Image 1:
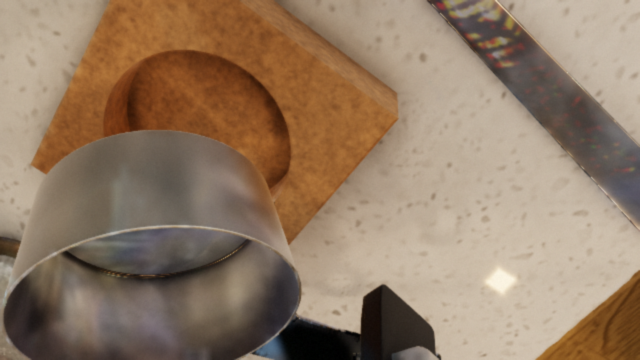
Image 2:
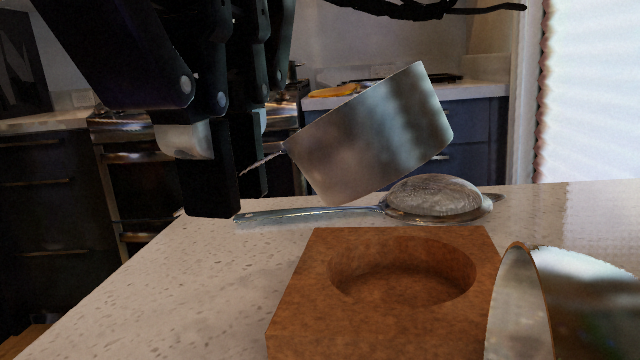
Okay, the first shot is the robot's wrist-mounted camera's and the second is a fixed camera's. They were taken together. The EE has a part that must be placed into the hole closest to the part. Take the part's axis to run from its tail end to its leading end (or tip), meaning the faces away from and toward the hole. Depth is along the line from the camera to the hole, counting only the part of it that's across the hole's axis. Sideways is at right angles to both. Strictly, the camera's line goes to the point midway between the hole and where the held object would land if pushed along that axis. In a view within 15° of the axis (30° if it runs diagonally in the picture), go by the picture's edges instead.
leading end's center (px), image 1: (159, 211)
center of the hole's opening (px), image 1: (197, 146)
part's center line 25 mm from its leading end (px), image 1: (162, 306)
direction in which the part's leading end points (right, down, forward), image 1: [-0.22, -0.71, 0.66]
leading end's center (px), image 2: (387, 171)
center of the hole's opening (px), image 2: (398, 265)
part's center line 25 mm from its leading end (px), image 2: (353, 110)
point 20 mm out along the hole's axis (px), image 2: (396, 217)
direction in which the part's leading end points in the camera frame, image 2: [0.50, 0.86, 0.08]
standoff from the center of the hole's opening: 39.2 mm
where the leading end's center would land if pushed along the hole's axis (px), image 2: (391, 269)
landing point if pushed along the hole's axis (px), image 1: (209, 143)

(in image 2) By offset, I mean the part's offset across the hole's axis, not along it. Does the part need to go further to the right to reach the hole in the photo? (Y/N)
Y

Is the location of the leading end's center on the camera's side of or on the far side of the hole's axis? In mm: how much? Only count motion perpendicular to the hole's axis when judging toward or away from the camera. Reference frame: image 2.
camera's side, 3.0 mm

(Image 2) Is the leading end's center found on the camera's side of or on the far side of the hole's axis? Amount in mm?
camera's side, 3.0 mm

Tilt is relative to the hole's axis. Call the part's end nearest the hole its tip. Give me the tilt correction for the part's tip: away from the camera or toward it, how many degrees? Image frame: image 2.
Away from the camera, 5°

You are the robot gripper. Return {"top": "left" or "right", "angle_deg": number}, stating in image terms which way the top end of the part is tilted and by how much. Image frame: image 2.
{"top": "left", "angle_deg": 27}

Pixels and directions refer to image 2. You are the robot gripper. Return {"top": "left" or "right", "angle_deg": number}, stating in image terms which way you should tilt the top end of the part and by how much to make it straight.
{"top": "right", "angle_deg": 27}

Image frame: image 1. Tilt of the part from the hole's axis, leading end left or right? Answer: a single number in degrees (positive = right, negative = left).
-27

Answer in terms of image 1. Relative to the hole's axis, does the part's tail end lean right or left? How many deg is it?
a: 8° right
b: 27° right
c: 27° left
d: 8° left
b

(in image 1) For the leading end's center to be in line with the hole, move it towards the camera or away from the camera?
away

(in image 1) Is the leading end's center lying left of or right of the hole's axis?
right

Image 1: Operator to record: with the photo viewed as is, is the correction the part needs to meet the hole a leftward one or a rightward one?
Leftward
